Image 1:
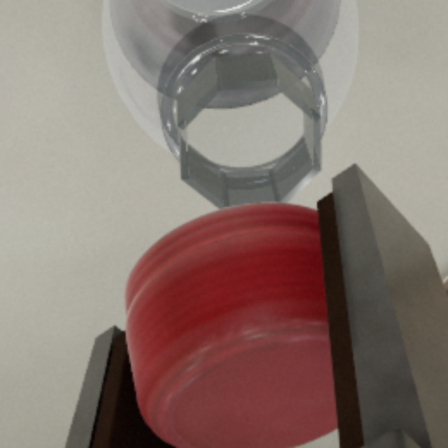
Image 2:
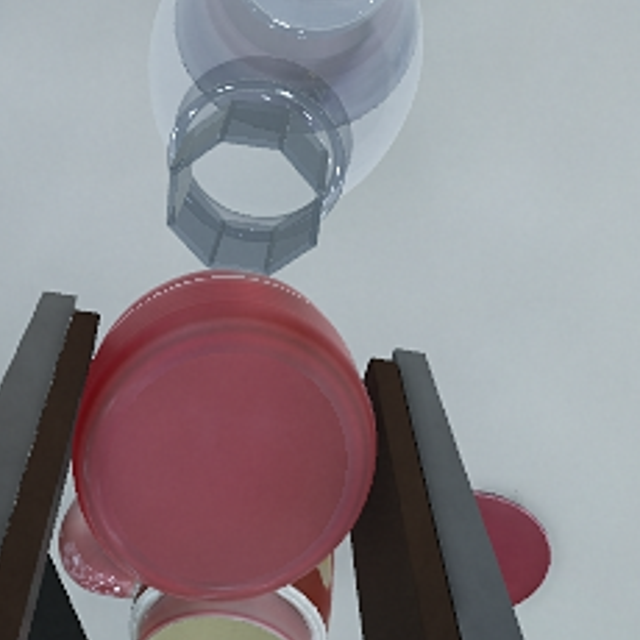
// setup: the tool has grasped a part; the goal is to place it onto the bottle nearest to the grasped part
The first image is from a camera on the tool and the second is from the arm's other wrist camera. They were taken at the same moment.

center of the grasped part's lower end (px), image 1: [243, 280]
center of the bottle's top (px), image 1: [250, 148]
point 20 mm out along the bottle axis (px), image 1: [259, 201]
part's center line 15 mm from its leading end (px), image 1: [266, 379]
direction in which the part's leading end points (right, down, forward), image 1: [-0.20, -0.68, 0.70]
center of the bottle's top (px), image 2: [244, 208]
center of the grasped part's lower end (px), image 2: [221, 397]
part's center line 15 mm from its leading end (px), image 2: [227, 454]
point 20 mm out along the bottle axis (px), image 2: [224, 277]
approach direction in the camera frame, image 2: [0.07, -0.39, 0.92]
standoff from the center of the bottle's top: 41.3 mm
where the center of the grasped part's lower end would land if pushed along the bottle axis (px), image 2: [261, 223]
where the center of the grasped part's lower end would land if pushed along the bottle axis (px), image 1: [228, 152]

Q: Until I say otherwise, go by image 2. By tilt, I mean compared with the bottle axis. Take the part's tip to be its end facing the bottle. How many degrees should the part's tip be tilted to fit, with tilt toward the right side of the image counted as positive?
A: 7°

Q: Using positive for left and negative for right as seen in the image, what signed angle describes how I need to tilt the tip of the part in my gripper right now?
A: -7°

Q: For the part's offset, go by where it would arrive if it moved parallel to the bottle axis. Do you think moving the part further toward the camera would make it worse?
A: No

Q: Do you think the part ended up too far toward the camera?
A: No

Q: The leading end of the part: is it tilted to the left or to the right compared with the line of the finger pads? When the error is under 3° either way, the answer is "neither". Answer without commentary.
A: neither

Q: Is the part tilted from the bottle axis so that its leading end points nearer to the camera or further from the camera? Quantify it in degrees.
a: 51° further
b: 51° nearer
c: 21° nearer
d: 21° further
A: d

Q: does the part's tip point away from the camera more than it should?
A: yes

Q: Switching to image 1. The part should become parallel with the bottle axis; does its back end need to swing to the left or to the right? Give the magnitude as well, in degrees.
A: left, 5°

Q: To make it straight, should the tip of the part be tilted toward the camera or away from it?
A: The tip should be tilted 22° away from the camera.

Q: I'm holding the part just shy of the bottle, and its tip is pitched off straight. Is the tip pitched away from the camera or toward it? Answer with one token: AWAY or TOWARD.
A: TOWARD

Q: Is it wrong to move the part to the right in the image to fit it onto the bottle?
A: No

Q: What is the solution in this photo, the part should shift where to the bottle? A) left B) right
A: B
